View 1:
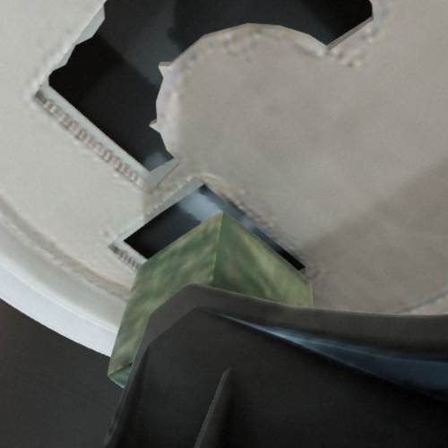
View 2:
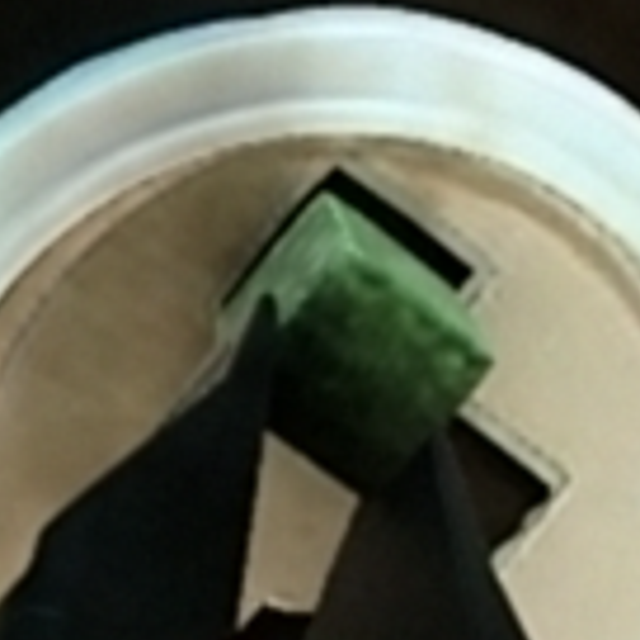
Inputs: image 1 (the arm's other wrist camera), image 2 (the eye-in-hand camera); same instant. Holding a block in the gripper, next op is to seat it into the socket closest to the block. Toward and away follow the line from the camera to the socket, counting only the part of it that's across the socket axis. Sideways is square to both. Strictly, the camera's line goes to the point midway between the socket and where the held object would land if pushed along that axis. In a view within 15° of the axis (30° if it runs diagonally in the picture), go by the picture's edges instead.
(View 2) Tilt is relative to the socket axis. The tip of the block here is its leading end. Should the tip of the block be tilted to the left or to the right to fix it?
The tip should be tilted to the left.
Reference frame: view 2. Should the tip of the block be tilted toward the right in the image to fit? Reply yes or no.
no
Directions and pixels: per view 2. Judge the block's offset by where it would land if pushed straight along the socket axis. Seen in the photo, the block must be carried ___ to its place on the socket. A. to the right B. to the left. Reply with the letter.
A
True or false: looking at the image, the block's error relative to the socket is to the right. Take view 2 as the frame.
False
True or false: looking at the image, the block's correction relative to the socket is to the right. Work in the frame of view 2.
True
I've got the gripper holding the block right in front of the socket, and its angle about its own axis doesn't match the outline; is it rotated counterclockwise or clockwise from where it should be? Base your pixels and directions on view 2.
It's rotated 2° clockwise from where it should be.
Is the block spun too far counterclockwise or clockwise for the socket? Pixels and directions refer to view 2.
Clockwise
